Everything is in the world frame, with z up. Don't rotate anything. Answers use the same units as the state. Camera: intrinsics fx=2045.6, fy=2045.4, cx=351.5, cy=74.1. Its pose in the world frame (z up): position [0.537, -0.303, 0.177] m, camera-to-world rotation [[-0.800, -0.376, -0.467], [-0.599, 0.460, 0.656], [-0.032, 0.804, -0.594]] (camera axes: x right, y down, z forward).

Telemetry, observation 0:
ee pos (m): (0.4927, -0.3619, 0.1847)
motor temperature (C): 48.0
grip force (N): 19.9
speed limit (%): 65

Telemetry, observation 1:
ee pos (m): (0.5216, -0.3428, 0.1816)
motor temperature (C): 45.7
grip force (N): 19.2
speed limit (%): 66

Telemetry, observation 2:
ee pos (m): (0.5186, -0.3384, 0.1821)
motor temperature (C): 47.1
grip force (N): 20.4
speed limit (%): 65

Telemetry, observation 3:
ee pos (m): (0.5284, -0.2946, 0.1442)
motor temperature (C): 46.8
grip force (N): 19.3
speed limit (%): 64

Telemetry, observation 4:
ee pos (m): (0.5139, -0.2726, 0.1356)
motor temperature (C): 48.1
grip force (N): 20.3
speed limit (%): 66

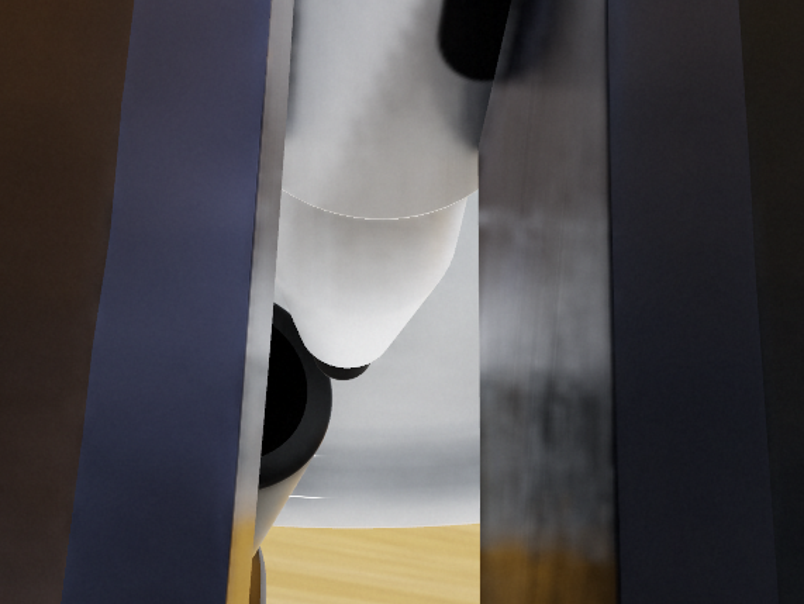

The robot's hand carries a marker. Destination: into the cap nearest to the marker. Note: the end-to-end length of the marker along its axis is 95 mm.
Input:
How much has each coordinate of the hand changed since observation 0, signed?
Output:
(0.0212, 0.0893, -0.0491)
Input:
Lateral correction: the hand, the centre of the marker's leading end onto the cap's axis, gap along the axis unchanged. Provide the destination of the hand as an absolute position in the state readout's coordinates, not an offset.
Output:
(0.5173, -0.2713, 0.1338)
